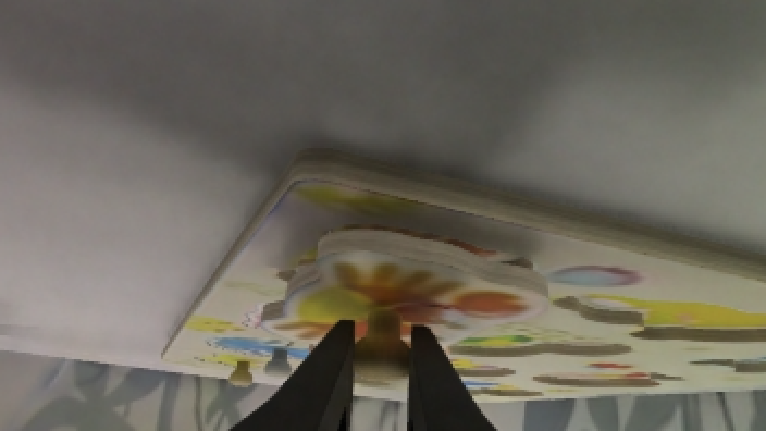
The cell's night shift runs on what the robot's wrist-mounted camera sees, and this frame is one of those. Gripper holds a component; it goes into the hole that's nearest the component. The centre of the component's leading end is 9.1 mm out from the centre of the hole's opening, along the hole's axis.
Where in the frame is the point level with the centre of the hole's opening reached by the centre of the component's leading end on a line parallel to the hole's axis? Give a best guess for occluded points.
[395, 255]
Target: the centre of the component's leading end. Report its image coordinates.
[392, 300]
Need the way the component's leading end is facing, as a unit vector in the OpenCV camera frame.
[0.09, -0.82, 0.56]
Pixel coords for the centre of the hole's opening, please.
[394, 272]
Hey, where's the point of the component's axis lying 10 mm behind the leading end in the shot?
[389, 351]
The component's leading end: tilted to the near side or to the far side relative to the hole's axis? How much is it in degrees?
far side, 7°
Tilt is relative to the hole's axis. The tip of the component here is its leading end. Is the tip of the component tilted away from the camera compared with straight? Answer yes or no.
yes
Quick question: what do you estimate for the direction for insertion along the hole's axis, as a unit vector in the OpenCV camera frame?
[0.09, -0.89, 0.45]
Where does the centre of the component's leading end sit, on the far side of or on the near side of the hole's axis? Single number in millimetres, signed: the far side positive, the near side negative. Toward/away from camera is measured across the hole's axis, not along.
-14
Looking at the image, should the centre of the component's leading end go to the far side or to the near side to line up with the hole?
far side
